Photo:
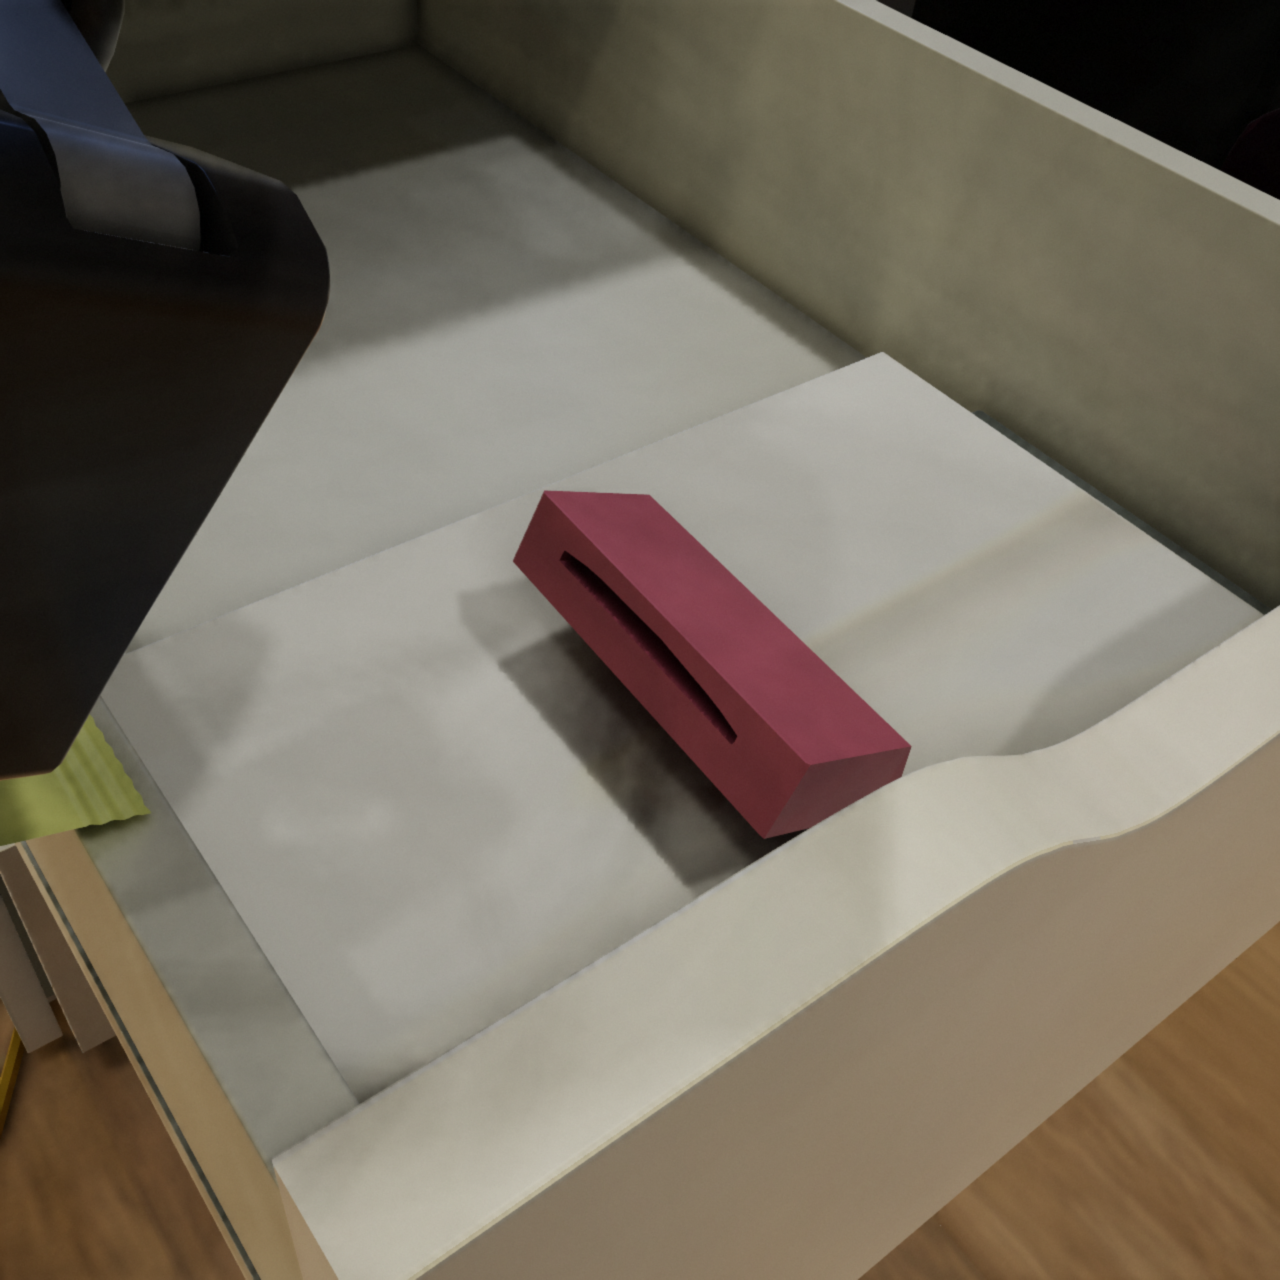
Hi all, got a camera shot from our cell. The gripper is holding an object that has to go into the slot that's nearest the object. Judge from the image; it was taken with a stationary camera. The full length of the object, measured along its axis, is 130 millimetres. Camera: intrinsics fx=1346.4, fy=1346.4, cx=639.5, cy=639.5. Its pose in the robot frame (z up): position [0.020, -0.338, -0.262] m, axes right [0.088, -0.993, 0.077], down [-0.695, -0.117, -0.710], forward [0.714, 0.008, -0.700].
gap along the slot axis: 118.8 mm
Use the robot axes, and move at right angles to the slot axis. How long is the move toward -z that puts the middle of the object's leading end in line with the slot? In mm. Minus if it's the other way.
+0.1
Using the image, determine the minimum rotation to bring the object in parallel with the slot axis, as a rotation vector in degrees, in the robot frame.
[-1, 0, -3]
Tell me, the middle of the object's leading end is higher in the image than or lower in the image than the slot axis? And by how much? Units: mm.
0.1 mm higher
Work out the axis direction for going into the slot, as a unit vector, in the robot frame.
[0.60, -0.69, -0.41]
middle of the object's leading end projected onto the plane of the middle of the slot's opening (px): [645, 637]
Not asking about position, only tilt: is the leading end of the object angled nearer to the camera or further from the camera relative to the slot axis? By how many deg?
3 degrees further
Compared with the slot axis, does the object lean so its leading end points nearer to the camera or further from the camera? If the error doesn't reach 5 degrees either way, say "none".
none
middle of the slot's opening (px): [645, 638]
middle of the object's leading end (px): [66, 675]
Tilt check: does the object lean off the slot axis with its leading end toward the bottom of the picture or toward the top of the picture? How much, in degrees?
1 degree up
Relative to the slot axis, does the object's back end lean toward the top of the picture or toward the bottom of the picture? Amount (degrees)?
1 degree down
